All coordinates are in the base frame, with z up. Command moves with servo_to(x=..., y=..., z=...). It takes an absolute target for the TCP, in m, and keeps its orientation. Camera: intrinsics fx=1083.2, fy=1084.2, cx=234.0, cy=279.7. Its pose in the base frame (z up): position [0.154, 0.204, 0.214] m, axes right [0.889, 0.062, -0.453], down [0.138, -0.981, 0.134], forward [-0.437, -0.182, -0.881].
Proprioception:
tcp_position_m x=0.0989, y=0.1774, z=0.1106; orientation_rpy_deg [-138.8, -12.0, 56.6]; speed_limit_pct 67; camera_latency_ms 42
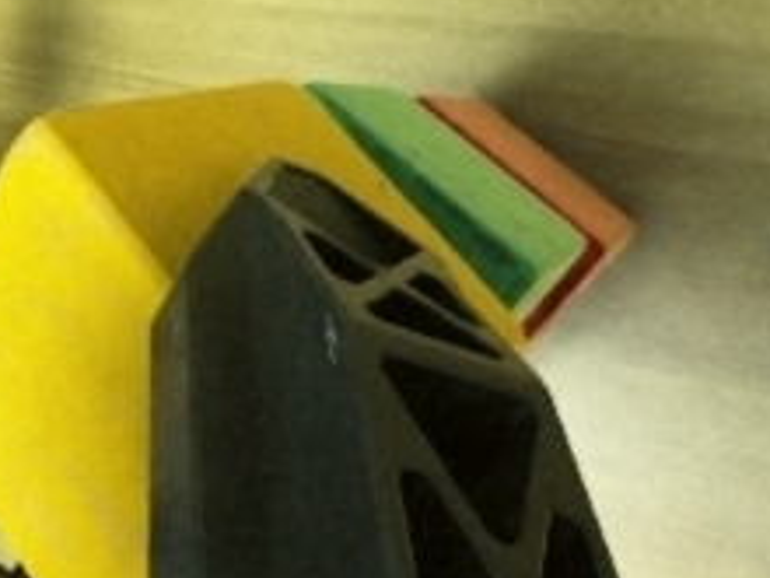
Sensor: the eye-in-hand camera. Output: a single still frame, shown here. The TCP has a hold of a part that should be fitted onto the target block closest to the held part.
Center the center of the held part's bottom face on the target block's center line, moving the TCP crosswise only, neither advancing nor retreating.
servo_to(x=0.0947, y=0.1772, z=0.1106)
